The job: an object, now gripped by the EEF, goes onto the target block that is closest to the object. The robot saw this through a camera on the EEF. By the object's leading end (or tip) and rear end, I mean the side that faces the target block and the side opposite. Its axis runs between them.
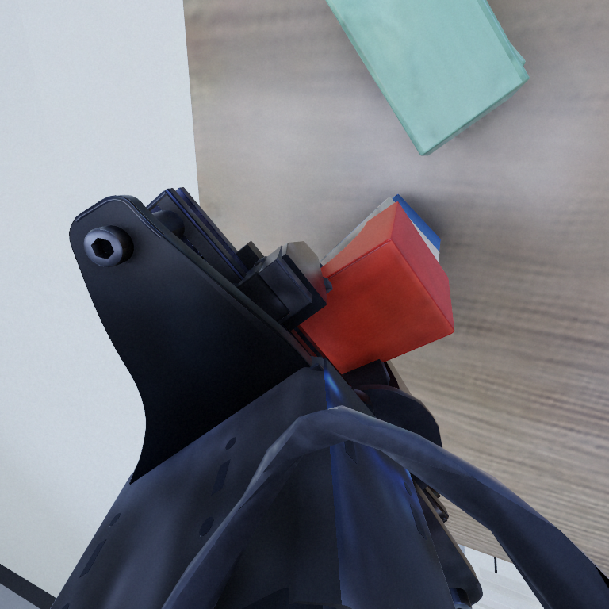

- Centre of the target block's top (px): (341, 296)
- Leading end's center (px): (344, 287)
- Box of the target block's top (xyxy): [263, 205, 440, 367]
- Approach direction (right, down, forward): [0.36, -0.37, 0.86]
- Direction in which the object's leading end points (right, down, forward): [0.27, -0.52, 0.81]
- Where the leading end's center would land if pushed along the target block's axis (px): (348, 281)
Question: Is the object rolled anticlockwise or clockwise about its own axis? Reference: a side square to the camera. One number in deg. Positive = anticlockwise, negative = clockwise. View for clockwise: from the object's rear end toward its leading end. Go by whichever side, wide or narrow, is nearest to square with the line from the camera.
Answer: -35
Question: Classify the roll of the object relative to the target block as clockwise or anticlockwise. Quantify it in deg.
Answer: Clockwise, 9°
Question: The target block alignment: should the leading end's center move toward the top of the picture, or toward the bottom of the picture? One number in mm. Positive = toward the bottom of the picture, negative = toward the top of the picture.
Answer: +6
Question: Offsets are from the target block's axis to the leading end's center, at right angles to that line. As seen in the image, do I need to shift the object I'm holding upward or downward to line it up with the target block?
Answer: downward
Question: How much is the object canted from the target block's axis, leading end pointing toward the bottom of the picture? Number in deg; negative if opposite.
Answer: -9
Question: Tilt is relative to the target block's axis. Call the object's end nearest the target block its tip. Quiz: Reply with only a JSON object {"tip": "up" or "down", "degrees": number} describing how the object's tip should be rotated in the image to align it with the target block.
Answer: {"tip": "down", "degrees": 9}
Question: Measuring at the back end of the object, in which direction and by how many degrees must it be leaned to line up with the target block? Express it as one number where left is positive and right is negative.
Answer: +5°
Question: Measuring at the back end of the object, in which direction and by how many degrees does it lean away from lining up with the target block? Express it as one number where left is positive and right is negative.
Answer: -5°
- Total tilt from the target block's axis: 10°
